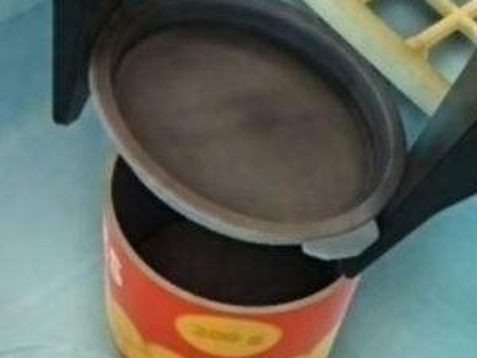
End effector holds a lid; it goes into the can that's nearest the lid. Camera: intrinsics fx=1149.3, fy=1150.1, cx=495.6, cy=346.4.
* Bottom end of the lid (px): (246, 129)
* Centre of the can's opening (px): (246, 195)
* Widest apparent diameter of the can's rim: 262 px
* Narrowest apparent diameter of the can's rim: 208 px
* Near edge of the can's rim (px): (225, 304)
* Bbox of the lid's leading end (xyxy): [104, 24, 374, 244]
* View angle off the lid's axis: 44°
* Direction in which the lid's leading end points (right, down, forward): [-0.46, 0.49, 0.73]
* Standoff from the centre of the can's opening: 26 mm
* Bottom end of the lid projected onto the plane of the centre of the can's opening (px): (233, 199)
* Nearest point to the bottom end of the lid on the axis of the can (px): (260, 125)
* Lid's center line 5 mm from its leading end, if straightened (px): (249, 114)
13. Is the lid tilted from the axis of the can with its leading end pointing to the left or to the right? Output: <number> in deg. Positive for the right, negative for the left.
-10
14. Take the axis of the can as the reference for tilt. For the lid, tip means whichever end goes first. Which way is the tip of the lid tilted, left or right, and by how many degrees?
Left, 10 degrees
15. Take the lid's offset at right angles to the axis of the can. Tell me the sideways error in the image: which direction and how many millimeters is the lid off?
Left, 3 mm
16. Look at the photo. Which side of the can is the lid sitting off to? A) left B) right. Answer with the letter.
A
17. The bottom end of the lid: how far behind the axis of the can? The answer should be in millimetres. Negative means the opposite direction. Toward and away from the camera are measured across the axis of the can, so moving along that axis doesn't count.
-2
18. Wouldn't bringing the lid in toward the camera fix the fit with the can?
No
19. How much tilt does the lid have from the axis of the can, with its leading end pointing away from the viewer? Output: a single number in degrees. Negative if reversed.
-5
